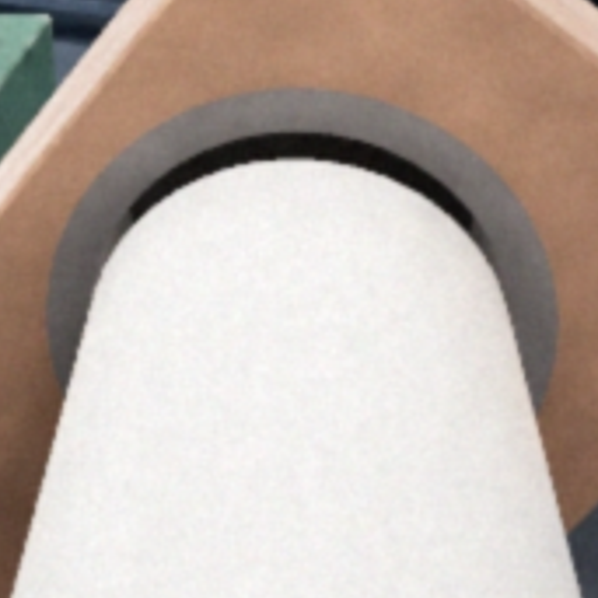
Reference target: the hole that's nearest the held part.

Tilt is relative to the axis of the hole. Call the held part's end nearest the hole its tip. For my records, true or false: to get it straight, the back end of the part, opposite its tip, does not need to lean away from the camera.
True
